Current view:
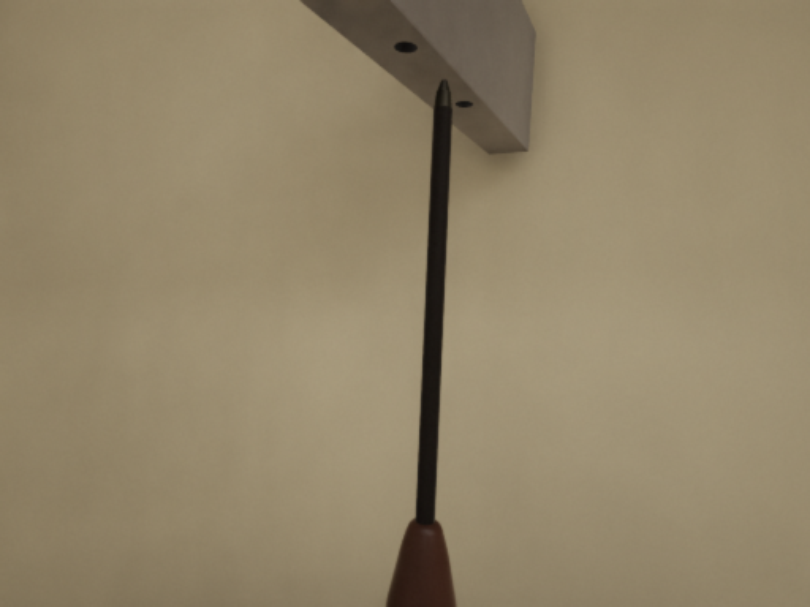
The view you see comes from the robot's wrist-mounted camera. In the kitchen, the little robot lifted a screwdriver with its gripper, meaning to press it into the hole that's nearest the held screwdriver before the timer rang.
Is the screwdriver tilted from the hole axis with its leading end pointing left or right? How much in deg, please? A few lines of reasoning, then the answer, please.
Leading end at [444, 80]
50 mm back along its center line: [434, 290]
If it were straight, that would be at [433, 290]
The difference has a component of 0.1 px right
At about 4.16 px/mm, that's 0.1 / 4.16 = 0.0 mm
Its tail end leans asin(0.0 / 50) = 0° that way
Answer: 0 degrees
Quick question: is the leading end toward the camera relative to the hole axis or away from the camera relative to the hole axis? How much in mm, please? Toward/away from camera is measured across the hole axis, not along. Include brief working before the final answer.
Leading end at [444, 80], hole at [405, 47]
Gap along the axis ≈ 8.4 mm
Pushed straight in, it lands at [446, 44]
Its miss has a component of 4.5 px toward the camera
Scale that way ≈ 2.01 px/mm
Offset = 4.5 / 2.01 = 2.2 mm
Answer: 2.2 mm toward
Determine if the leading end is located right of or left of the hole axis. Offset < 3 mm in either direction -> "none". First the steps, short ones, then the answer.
Leading end at [444, 80], hole at [405, 47]
Gap along the axis ≈ 8.4 mm
Pushed straight in, it lands at [446, 44]
Its miss has a component of 40.0 px right
Scale that way ≈ 4.17 px/mm
Offset = 40.0 / 4.17 = 9.6 mm
Answer: Right
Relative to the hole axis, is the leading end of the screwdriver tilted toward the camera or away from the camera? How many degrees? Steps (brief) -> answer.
If it were straight, the screwdriver would be seen about 68° from end-on
It's seen about 64° from end-on
Its tail end leans 68 - 64 = 4° toward the camera, so its leading end points away from the camera
Answer: 4 degrees away
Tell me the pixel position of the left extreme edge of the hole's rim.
[394, 47]
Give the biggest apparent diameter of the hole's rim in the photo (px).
23
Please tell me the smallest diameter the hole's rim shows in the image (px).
11
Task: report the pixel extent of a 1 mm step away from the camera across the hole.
2.0
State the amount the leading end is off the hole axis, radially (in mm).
9.8
